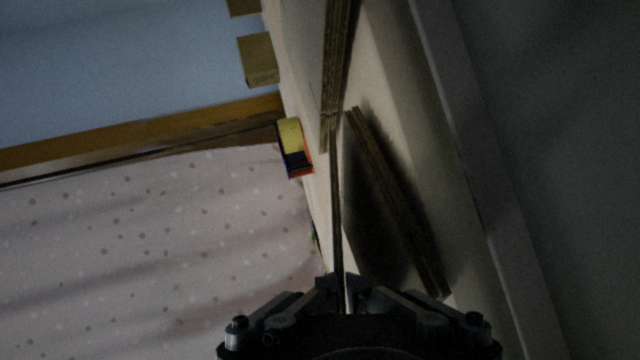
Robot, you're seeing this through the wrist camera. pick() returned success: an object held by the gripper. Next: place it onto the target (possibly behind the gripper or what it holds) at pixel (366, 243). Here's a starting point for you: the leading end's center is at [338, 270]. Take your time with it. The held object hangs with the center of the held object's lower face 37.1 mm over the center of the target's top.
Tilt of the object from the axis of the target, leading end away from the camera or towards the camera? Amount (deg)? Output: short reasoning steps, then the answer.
If it were straight, the object would be seen about 84° from end-on
It's seen about 88° from end-on
Its back end leans 88 - 84 = 4° away from the camera, so its leading end points towards the camera
Final answer: 4 deg towards
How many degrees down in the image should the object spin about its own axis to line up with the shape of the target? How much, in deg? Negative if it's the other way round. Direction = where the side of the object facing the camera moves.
3
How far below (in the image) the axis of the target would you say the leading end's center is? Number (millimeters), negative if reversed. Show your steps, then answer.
Leading end at [338, 270], target at [366, 243]
Gap along the axis ≈ 37.1 mm
Pushed straight on, it lands at [374, 260]
Its miss has a component of 18.4 px down in the image
Scale that way ≈ 1.02 px/mm
Offset = 18.4 / 1.02 = 18.0 mm
Final answer: 18.0
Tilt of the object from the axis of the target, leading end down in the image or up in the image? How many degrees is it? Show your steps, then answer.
Leading end at [338, 270]
10 mm back along its center line: [327, 270]
If it were straight, that would be at [328, 273]
The difference has a component of 2.6 px up in the image
At about 1.07 px/mm, that's 2.6 / 1.07 = 2.4 mm
Its back end leans asin(2.4 / 10) = 14° that way, so its leading end points down in the image
Final answer: 14 deg down
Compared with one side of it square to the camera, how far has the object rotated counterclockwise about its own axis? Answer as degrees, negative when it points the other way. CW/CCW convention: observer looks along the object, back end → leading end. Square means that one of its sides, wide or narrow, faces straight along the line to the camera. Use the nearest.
22
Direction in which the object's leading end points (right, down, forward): [1.00, -0.02, -0.01]
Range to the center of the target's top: 35.3 cm
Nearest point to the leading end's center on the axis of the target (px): [332, 252]
